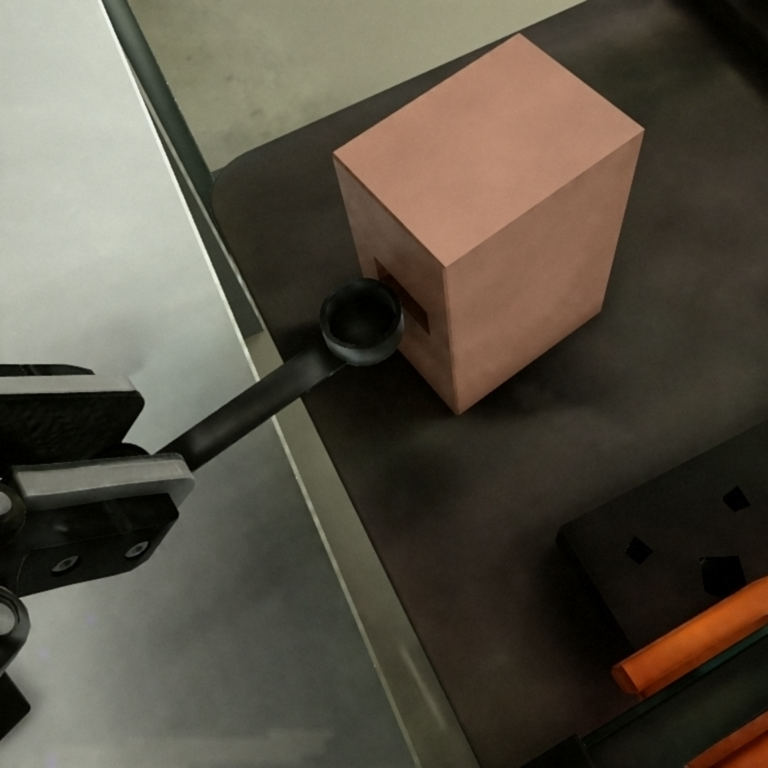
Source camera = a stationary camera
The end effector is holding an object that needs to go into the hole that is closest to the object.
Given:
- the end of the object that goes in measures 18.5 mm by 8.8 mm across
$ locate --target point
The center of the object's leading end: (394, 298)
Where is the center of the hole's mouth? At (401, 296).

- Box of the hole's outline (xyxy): [373, 254, 430, 336]
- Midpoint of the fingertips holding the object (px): (142, 461)
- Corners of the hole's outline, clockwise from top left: (373, 254), (427, 312), (430, 336), (379, 280)
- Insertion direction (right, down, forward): [0.80, -0.57, 0.17]
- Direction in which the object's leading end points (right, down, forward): [0.79, -0.58, 0.17]
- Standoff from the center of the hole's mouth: 1 mm
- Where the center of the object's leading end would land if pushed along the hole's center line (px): (399, 295)
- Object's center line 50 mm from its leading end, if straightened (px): (214, 423)
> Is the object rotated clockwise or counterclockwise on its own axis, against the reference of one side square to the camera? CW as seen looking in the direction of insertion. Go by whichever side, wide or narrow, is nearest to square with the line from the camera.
Counterclockwise
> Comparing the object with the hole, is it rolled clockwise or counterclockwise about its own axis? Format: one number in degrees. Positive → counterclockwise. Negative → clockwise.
-3
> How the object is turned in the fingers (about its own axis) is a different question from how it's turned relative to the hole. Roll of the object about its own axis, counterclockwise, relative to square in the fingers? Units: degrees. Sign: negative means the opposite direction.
-1
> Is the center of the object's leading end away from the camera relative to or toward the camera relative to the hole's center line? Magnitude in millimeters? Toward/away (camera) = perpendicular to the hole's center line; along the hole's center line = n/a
Away, 2 mm
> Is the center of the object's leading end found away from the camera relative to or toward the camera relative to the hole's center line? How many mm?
Away, 2 mm
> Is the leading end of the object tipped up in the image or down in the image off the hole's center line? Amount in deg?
Up, 1°
